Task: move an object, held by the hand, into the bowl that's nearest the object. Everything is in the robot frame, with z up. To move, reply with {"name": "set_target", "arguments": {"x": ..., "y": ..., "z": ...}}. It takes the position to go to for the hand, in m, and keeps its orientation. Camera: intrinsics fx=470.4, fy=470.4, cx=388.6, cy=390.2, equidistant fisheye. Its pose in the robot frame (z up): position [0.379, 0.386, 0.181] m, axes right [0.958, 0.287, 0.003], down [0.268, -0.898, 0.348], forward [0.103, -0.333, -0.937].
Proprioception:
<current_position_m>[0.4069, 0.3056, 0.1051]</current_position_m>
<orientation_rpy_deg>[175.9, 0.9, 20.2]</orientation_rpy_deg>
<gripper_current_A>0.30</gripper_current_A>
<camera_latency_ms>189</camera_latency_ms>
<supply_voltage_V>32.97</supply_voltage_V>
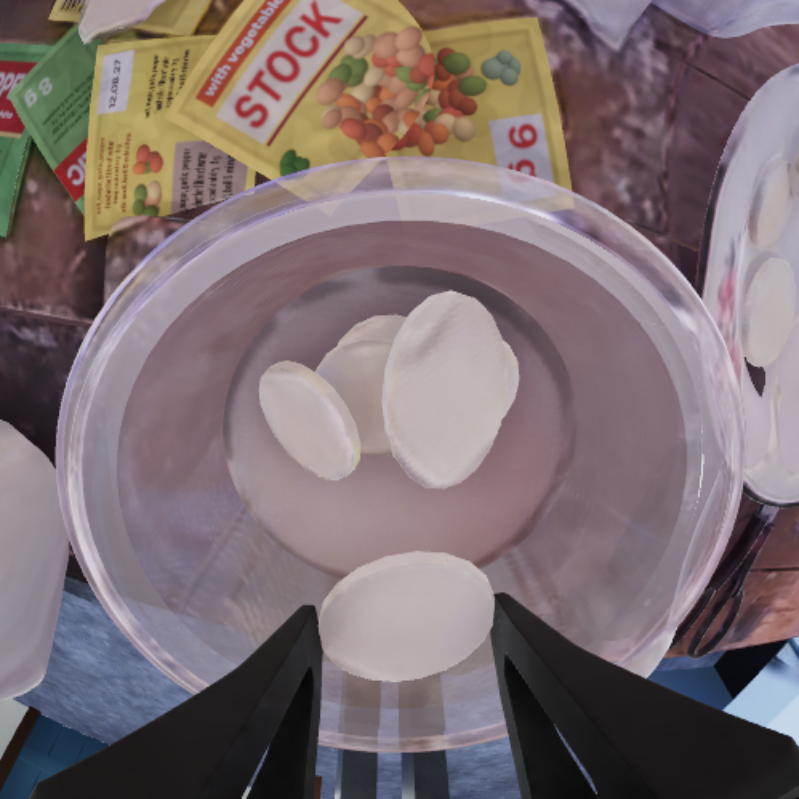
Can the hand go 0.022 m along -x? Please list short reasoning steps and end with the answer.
Now at [0.4069, 0.3056, 0.1051]
Move by [-0.0220, 0.0000, 0.0000]
x: 0.4069 - 0.0220 = 0.3849
y: 0.3056 + 0.0000 = 0.3056
z: 0.1051 + 0.0000 = 0.1051
So: {"name": "set_target", "arguments": {"x": 0.3849, "y": 0.3056, "z": 0.1051}}
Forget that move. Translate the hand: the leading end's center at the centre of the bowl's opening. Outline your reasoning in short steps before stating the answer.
Now at [0.4069, 0.3056, 0.1051]
Move by [-0.0017, 0.0087, -0.0017]
x: 0.4069 - 0.0017 = 0.4052
y: 0.3056 + 0.0087 = 0.3143
z: 0.1051 - 0.0017 = 0.1034
So: {"name": "set_target", "arguments": {"x": 0.4052, "y": 0.3143, "z": 0.1034}}
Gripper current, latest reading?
0.30 A
